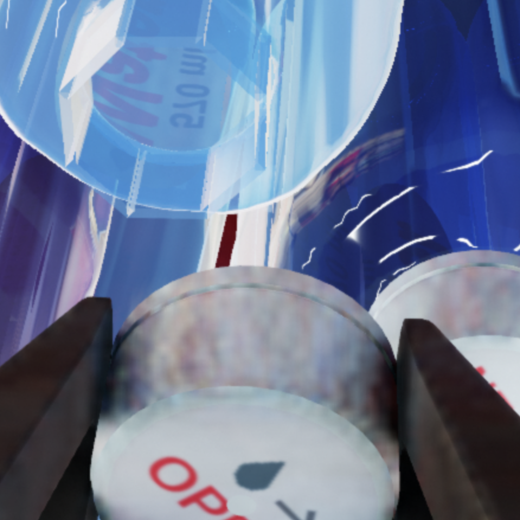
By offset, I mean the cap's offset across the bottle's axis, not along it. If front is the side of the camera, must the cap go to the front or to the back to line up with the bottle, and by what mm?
To the front, 12.7 mm.
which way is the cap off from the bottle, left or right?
right
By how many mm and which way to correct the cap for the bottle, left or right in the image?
14.1 mm left
